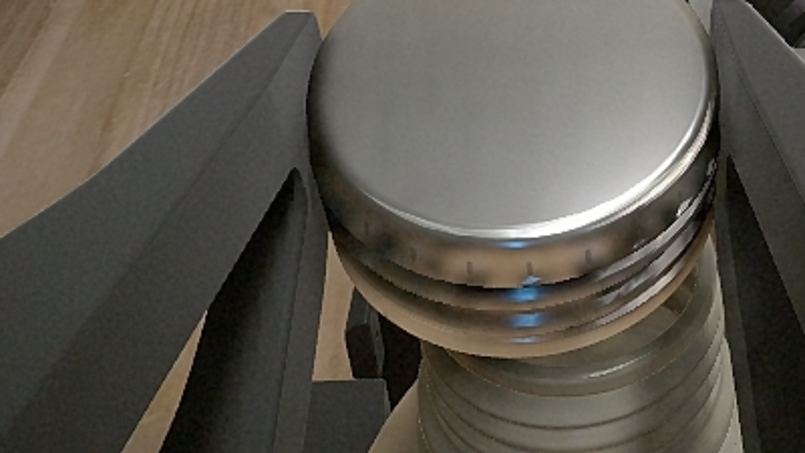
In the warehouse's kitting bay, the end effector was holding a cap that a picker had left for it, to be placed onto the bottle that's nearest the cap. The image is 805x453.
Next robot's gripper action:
Tilt the cap's tail end 11° away from the camera, pivoting on its leading end. Move the cap 4 mm right and 5 mm away from the camera. Then push it straight on.
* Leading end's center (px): (523, 181)
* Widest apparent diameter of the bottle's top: 299 px
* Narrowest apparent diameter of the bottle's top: 220 px
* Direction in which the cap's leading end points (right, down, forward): [0.00, 0.70, 0.71]
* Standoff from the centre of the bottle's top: 16 mm
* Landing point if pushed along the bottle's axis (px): (533, 292)
